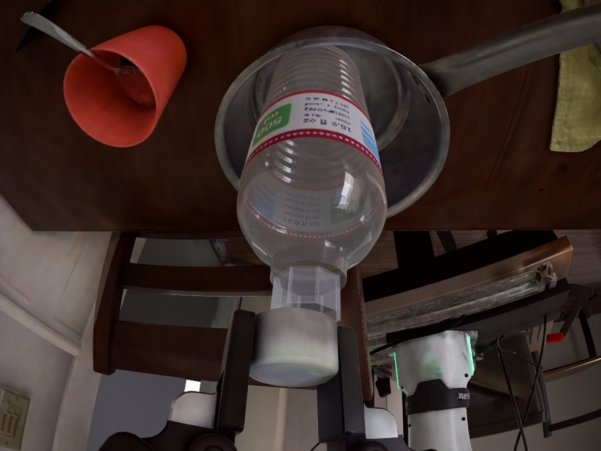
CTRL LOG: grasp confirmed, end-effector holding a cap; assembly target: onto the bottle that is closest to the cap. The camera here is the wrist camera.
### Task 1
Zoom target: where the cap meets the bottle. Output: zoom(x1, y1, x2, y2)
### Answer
zoom(220, 240, 380, 400)
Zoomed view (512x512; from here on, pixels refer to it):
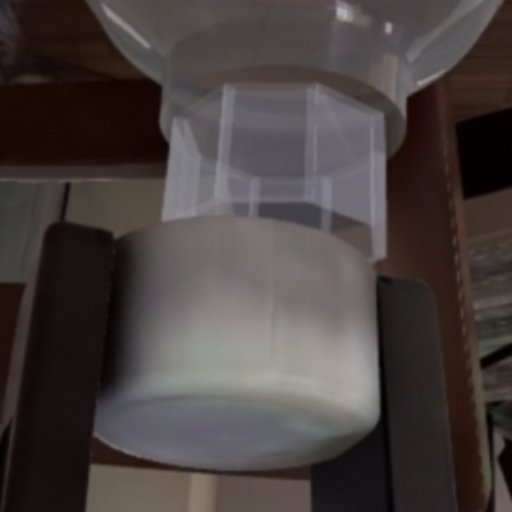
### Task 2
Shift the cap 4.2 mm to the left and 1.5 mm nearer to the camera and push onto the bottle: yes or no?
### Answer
No. That move goes the wrong way. Swing the cap's tail end 2.1° to the left and 6.4° further from the camera, pivoting on its leading end. Move the cap 4.2 mm to the right and 1.5 mm nearer to the camera. Then guide it straight on.
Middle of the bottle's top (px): [276, 241]
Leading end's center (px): [233, 284]
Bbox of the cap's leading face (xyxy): [91, 213, 376, 339]
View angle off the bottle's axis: 67.6°
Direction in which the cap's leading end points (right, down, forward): [0.01, -0.70, 0.71]
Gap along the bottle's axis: 4.6 mm
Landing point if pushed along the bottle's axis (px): [236, 244]
